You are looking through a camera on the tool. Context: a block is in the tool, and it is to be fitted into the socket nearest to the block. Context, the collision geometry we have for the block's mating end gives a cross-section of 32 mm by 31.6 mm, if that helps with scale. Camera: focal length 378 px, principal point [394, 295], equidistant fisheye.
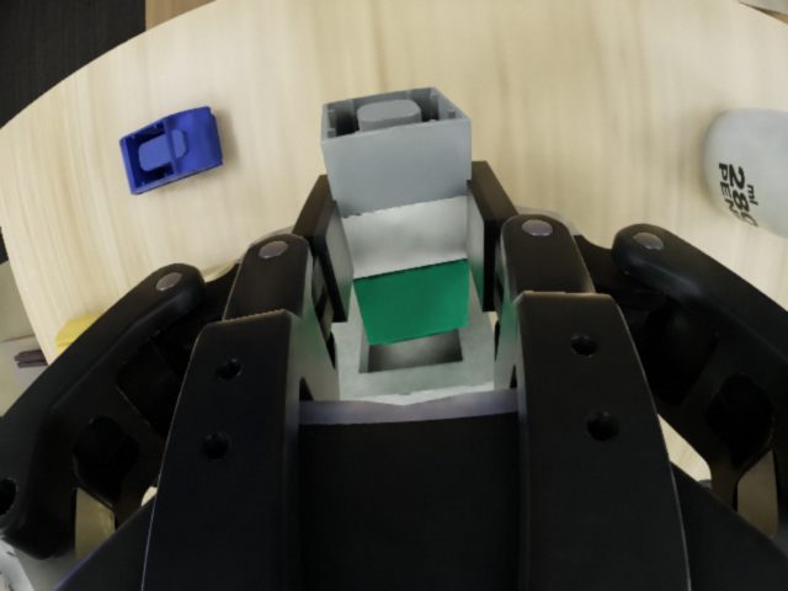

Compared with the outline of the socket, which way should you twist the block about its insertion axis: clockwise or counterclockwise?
Twist it clockwise.
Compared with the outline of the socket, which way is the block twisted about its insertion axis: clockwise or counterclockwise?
It's twisted counterclockwise.
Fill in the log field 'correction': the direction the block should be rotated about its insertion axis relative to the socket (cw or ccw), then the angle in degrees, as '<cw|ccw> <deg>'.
cw 9
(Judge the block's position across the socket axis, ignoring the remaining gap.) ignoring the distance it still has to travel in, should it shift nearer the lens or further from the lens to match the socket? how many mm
nearer the lens, 1.4 mm
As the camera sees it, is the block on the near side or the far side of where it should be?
the far side
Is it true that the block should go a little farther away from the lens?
No
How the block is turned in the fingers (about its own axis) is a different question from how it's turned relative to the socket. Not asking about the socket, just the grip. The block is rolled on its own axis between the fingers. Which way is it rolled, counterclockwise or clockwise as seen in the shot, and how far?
Counterclockwise, 9°
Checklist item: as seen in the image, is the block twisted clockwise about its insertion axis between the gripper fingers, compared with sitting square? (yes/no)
No
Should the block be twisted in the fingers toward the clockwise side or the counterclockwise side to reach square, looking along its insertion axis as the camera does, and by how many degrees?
the clockwise side, 9 degrees
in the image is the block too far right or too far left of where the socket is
too far right
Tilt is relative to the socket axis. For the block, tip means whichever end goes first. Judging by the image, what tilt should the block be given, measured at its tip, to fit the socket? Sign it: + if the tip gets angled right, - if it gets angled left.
5°
